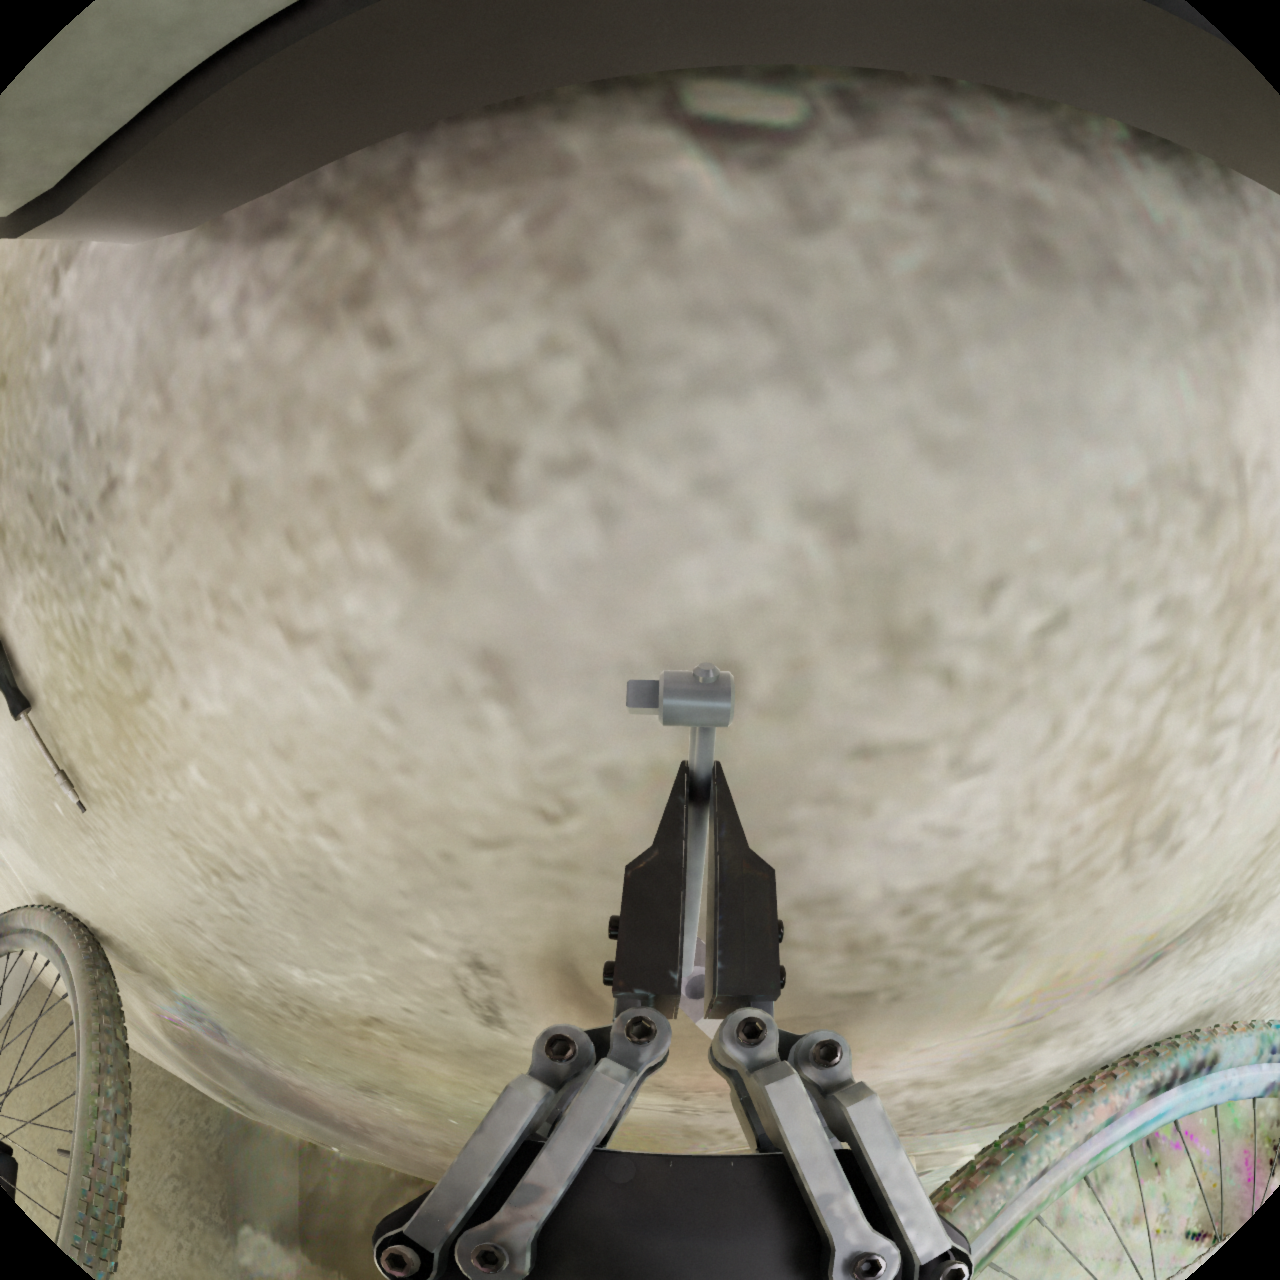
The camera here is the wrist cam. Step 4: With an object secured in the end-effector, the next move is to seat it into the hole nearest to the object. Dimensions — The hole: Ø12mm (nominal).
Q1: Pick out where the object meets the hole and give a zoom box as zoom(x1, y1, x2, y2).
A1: zoom(660, 910, 760, 1010)
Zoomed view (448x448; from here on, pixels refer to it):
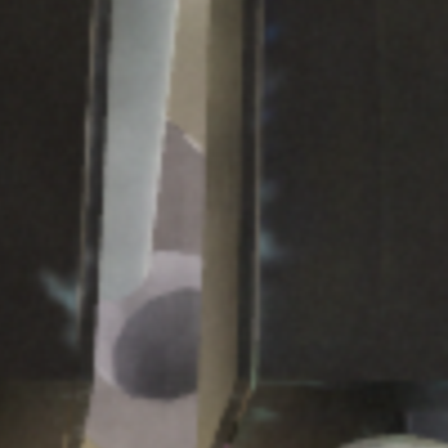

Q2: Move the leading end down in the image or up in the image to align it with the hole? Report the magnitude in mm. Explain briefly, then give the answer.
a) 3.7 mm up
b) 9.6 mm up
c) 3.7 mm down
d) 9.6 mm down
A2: Leading end at (106, 276), hole at (163, 325)
Gap along the axis ≈ 2.3 mm
Pushed straight in, it lands at (112, 284)
Its miss has a component of 45.9 px up in the image
Scale that way ≈ 12.42 px/mm
Offset = 45.9 / 12.42 = 3.7 mm
So: c

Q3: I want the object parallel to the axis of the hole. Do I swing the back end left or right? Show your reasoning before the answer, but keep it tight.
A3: Leading end at (106, 276)
30 mm back along its center line: (128, 30)
If it were straight, that would be at (12, 153)
The difference has a component of 114.0 px right
At about 15.33 px/mm, that's 114.0 / 15.33 = 7.4 mm
Its back end leans asin(7.4 / 30) = 14° that way, so its leading end points left
So: Left

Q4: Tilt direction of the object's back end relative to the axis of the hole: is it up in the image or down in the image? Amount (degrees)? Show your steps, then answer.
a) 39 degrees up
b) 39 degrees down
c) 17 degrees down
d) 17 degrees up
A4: Leading end at (106, 276)
30 mm back along its center line: (128, 30)
If it were straight, that would be at (12, 153)
The difference has a component of 122.2 px up in the image
At about 13.99 px/mm, that's 122.2 / 13.99 = 8.7 mm
Its back end leans asin(8.7 / 30) = 17° that way, so its leading end points down in the image
So: d

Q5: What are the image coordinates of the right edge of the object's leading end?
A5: (147, 277)

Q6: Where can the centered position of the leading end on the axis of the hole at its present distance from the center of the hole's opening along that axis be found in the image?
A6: (158, 317)

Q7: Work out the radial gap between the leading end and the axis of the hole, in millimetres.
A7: 5.2 mm
